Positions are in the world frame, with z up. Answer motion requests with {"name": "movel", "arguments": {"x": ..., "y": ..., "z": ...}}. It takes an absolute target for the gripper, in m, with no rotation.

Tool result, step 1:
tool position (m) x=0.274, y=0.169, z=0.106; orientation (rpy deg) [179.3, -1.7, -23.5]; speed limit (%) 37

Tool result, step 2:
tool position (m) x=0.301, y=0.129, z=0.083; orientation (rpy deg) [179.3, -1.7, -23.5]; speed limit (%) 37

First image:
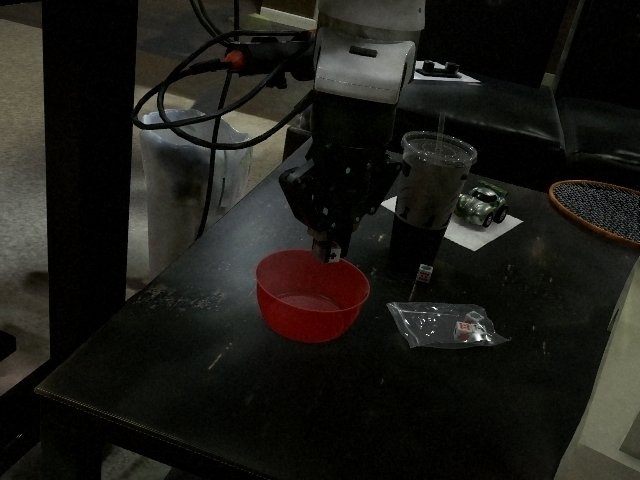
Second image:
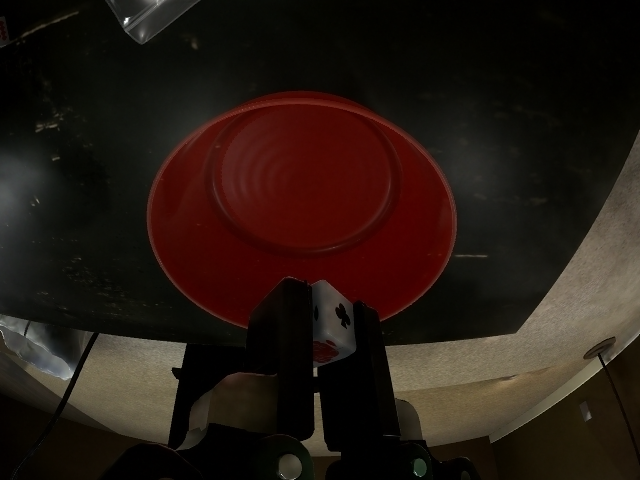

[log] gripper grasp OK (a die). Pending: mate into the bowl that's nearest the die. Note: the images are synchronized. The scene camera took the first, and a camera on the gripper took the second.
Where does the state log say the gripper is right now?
x=0.301, y=0.129, z=0.083
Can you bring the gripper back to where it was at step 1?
{"name": "movel", "arguments": {"x": 0.274, "y": 0.169, "z": 0.106}}
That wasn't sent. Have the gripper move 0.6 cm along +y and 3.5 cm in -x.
{"name": "movel", "arguments": {"x": 0.266, "y": 0.135, "z": 0.083}}
